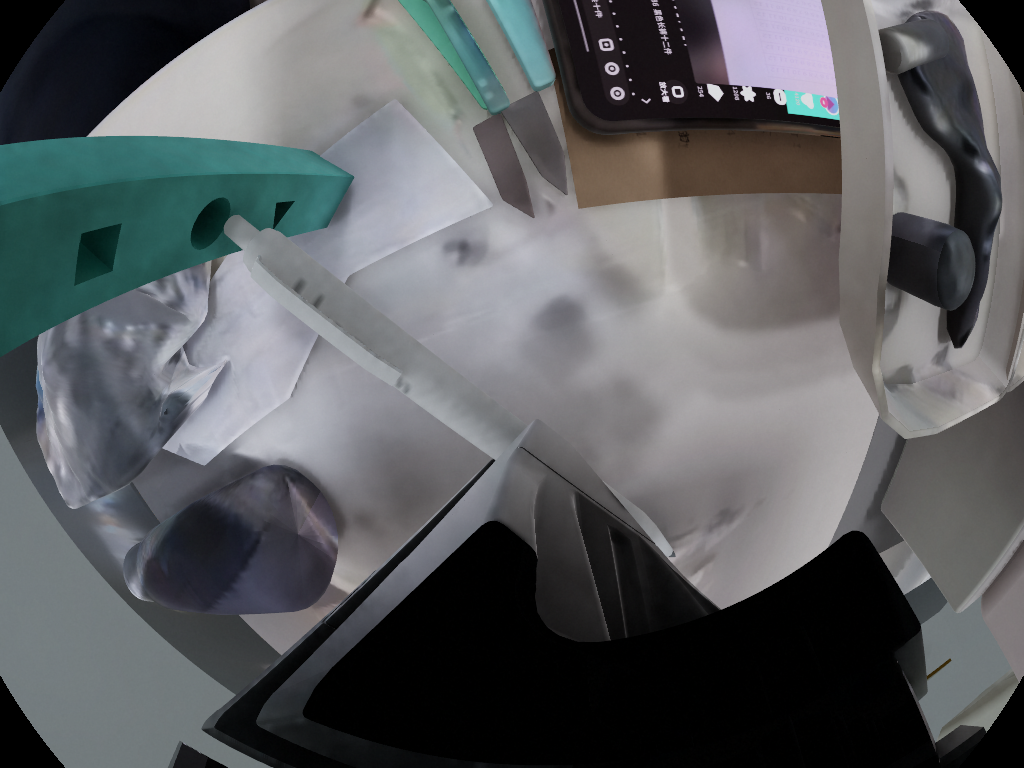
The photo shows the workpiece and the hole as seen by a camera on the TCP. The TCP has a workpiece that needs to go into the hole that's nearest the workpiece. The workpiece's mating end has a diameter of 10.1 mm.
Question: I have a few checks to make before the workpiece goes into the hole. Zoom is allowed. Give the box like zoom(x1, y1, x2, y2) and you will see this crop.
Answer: zoom(150, 130, 380, 360)
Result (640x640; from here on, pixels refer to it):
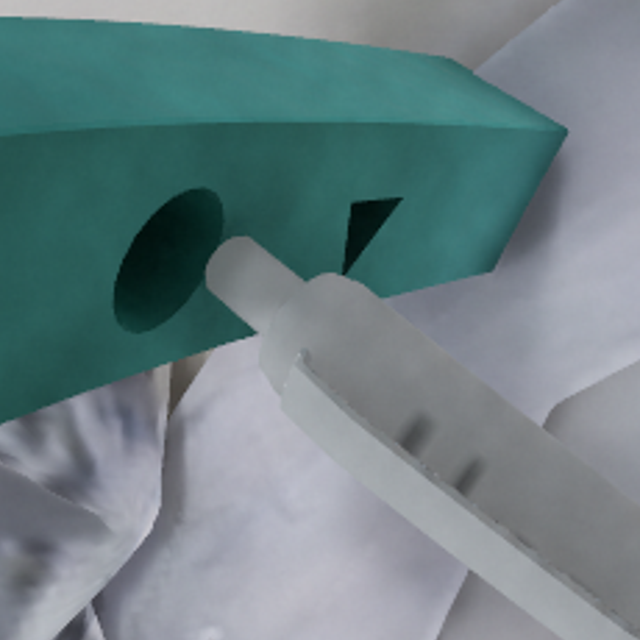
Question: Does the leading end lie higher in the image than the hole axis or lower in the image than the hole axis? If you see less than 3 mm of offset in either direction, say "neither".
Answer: neither
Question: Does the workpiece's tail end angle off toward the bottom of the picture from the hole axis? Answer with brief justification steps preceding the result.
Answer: Leading end at x=223, y=259
30 mm back along its center line: x=501, y=484
If it were straight, that would be at x=521, y=451
The difference has a component of 38.4 px toward the bottom of the picture
At about 13.99 px/mm, that's 38.4 / 13.99 = 2.7 mm
Its tail end leans asin(2.7 / 30) = 5° that way, so its leading end points toward the top of the picture
So: yes
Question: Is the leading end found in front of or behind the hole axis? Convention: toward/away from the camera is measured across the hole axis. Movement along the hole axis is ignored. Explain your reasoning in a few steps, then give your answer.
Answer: Leading end at x=223, y=259, hole at x=169, y=261
Gap along the axis ≈ 0.7 mm
Pushed straight in, it lands at x=218, y=255
Its miss has a component of 37.8 px away from the viewer
Scale that way ≈ 6.45 px/mm
Offset = 37.8 / 6.45 = 5.9 mm
So: behind
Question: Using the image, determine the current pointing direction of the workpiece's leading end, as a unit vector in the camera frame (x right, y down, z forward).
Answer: [-0.76, -0.59, -0.28]
